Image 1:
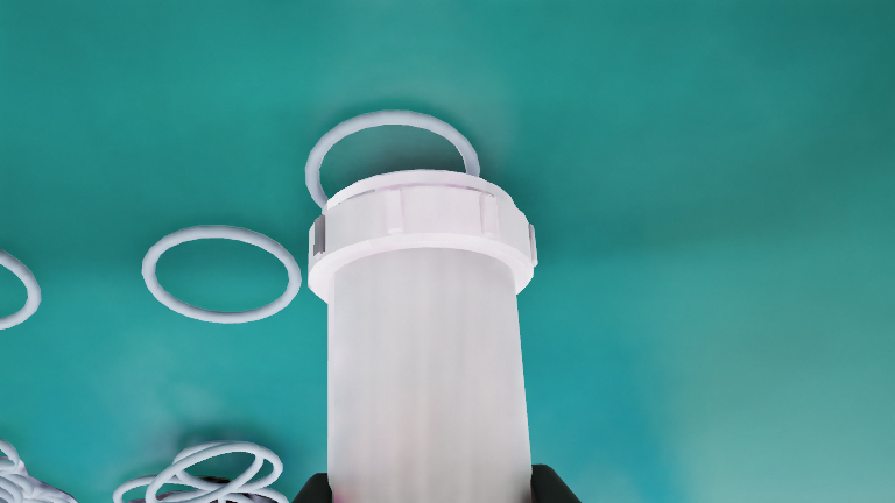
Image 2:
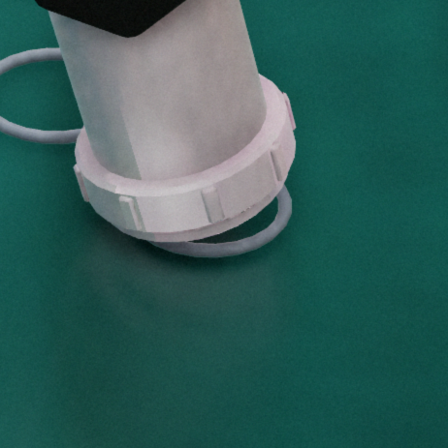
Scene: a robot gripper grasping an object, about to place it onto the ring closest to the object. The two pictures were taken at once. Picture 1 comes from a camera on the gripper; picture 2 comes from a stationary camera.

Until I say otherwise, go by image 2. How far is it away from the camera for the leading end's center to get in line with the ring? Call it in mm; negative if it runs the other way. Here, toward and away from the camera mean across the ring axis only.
3.5
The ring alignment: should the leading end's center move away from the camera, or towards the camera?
away
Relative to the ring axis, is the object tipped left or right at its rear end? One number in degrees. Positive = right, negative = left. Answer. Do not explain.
-15
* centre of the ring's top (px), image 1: [393, 181]
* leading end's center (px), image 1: [418, 213]
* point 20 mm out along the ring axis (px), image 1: [397, 298]
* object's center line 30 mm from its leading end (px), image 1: [428, 431]
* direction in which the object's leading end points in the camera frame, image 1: [-0.05, -0.92, 0.40]
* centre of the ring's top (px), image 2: [206, 197]
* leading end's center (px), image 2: [196, 185]
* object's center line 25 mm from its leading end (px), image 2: [153, 38]
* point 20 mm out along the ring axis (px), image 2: [212, 79]
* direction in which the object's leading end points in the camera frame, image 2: [0.25, 0.75, 0.61]
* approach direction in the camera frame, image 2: [-0.01, 0.77, 0.63]
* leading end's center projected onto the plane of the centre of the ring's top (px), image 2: [194, 211]
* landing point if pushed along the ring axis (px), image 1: [417, 189]
